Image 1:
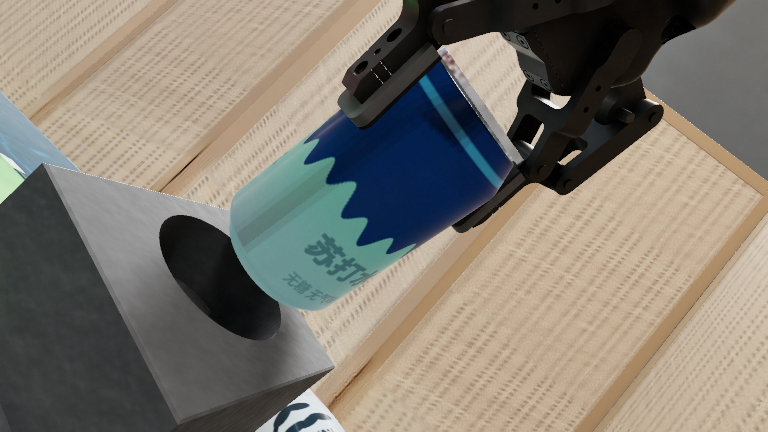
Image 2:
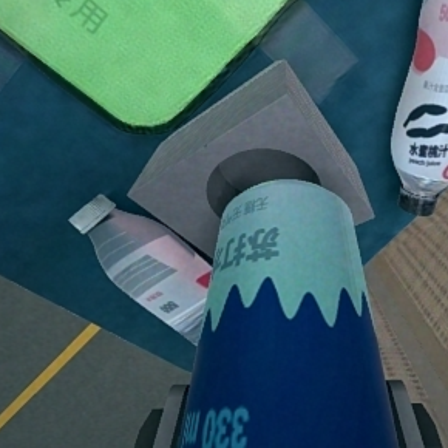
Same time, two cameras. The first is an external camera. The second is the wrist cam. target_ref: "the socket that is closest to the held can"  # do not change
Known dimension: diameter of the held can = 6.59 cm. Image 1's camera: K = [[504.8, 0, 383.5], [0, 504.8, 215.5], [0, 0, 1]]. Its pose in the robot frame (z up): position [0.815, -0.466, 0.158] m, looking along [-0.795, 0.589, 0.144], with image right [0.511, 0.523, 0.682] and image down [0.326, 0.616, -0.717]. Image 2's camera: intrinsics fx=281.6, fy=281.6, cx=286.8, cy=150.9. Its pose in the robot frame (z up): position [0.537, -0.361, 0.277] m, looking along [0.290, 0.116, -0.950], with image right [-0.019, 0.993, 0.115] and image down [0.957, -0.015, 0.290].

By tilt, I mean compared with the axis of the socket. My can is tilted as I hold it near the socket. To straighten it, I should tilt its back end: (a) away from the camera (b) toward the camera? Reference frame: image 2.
b

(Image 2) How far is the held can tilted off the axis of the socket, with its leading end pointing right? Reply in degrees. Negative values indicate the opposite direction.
1

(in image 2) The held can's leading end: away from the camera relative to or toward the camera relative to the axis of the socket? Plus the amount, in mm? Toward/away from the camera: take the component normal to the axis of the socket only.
6 mm toward

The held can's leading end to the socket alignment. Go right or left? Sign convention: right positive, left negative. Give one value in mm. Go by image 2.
-13
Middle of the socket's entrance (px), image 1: (225, 275)
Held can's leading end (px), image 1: (273, 256)
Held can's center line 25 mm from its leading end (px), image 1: (314, 227)
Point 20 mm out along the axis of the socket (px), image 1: (258, 246)
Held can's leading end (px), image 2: (287, 211)
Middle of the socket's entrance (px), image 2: (264, 196)
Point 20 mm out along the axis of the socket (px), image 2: (263, 222)
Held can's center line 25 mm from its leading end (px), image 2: (287, 256)
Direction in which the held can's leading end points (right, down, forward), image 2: [-0.01, -0.68, 0.73]
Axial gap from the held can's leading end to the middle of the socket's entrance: 18 mm
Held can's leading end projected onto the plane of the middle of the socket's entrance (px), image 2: (286, 189)
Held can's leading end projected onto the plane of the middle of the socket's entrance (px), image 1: (245, 280)

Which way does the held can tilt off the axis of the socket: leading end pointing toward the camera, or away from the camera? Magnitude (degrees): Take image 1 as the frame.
8° away

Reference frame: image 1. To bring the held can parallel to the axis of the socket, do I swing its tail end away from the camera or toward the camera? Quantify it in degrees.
8° away
